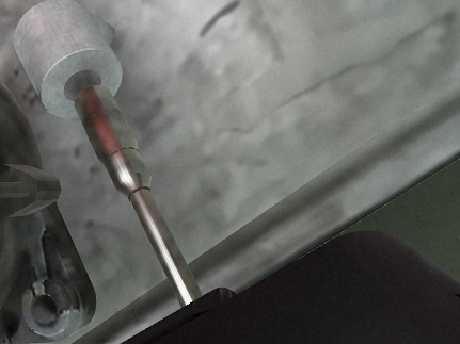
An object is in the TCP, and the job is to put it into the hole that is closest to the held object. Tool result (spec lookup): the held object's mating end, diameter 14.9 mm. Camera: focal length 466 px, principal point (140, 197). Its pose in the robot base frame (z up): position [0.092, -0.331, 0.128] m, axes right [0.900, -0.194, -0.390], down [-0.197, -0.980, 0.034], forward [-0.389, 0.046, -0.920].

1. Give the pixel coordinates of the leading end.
(92, 99)

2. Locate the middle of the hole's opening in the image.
(82, 86)

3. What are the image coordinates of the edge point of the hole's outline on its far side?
(89, 98)

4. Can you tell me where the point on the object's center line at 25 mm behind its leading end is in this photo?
(116, 148)

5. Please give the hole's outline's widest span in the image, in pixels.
41

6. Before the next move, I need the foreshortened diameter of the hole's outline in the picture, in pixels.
29

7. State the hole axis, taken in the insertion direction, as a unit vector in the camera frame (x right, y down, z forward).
[-0.44, -0.77, 0.47]

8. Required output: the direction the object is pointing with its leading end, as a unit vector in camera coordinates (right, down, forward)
[-0.39, -0.79, 0.47]

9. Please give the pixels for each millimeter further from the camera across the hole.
1.8

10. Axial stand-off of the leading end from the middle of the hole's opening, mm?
10.1 mm

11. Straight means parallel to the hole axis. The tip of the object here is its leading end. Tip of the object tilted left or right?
Right

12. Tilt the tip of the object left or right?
Left

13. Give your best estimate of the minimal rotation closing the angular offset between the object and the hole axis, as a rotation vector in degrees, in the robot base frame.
[1, 1, 3]

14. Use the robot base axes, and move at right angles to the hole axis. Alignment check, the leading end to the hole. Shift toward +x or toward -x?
-x

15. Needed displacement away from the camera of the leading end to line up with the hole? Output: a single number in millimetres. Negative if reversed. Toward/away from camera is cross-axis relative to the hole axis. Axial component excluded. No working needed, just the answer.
2.4

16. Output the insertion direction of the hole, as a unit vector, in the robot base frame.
[-0.42, 0.86, -0.29]
